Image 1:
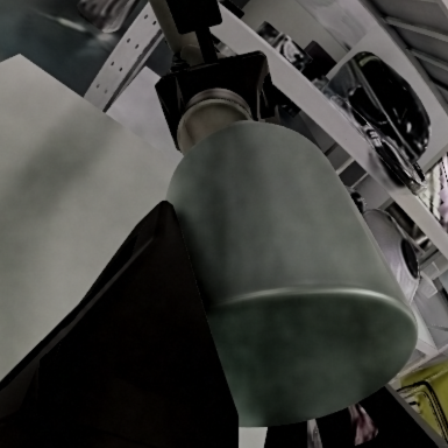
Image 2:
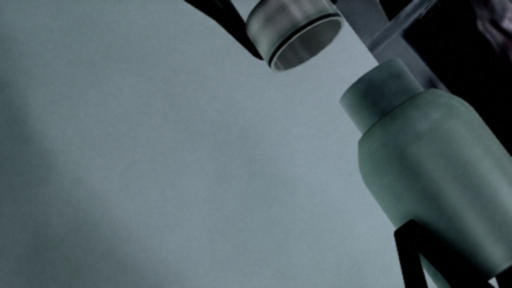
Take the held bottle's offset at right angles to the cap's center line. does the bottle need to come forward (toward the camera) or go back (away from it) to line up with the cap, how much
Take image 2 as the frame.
back, 2.8 mm

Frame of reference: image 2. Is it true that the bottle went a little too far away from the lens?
No

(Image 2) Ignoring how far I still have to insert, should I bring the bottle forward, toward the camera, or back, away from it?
I should bring it back.

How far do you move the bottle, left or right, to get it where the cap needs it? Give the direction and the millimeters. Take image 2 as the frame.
17.2 mm left
